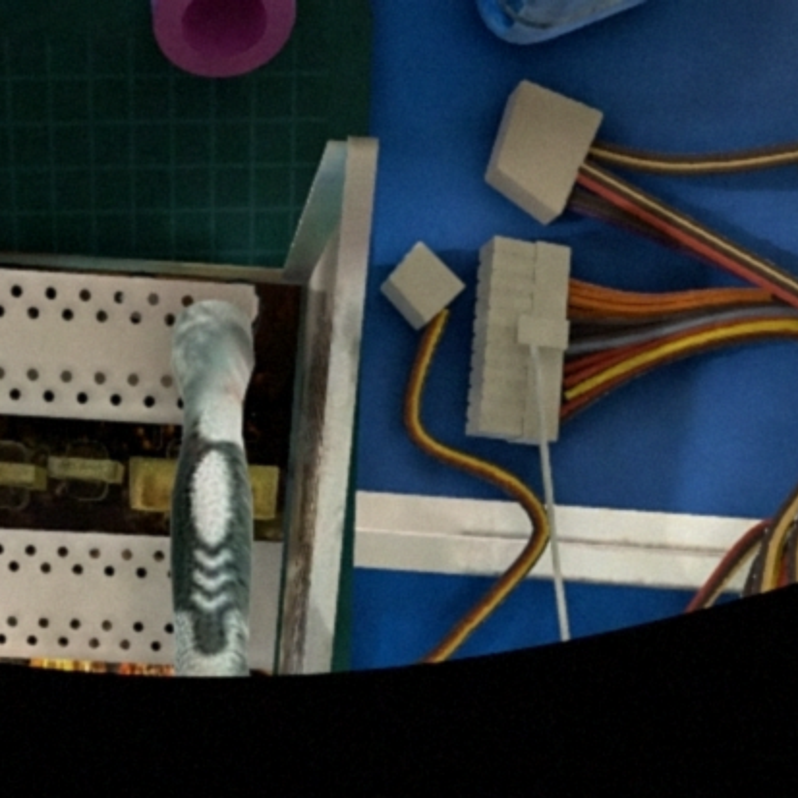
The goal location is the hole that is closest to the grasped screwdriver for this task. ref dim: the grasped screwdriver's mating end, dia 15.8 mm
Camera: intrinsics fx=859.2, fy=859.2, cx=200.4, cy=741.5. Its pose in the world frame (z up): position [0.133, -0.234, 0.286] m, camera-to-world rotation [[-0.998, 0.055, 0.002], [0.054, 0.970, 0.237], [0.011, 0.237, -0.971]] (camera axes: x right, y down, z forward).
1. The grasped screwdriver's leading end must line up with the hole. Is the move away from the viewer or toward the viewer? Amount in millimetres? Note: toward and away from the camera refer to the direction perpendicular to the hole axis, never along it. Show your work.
Leading end at (212, 325), hole at (224, 24)
Gap along the axis ≈ 57.3 mm
Pushed straight in, it lands at (196, 24)
Its miss has a component of 2.3 px toward the viewer
Scale that way ≈ 4.21 px/mm
Offset = 2.3 / 4.21 = 0.5 mm
Answer: Away, 0.5 mm

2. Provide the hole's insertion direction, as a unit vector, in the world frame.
[0.00, -0.98, -0.22]

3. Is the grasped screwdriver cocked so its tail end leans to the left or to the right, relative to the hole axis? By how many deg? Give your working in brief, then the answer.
Leading end at (212, 325)
50 mm back along its center line: (210, 565)
If it were straight, that would be at (226, 583)
The difference has a component of 13.4 px to the left
At about 5.32 px/mm, that's 13.4 / 5.32 = 2.5 mm
Its tail end leans asin(2.5 / 50) = 3° that way, so its leading end points to the right
Answer: Left, 3 degrees

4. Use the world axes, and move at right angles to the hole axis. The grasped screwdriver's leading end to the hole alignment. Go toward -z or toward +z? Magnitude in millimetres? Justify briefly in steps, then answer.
Move to the right ≈ 5.3 mm, along [-1.00, -0.01, 0.05]
Move away from the viewer ≈ 0.5 mm, along [-0.05, 0.22, -0.97]
z: 5.3 × 0.05 + 0.5 × -0.97 = -0.2 mm
Answer: -z, 0.2 mm

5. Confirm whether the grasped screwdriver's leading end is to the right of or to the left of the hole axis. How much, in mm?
Left, 5.3 mm

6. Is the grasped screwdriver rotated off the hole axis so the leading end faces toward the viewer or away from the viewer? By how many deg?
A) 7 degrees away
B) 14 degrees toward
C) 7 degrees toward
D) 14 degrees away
D

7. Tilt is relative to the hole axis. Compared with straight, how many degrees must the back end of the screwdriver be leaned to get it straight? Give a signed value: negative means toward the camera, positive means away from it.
+14°

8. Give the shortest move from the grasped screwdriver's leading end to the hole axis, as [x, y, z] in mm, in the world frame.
[-5.3, 0.1, -0.2]
